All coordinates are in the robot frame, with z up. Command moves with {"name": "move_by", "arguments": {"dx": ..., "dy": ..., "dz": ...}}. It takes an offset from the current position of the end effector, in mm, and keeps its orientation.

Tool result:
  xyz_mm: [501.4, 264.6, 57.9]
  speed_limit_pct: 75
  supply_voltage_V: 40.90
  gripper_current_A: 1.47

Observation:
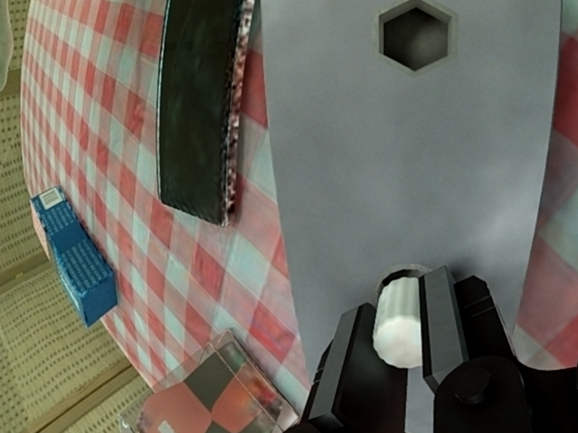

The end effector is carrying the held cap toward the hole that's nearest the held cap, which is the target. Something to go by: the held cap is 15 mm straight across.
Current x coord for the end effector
501.4
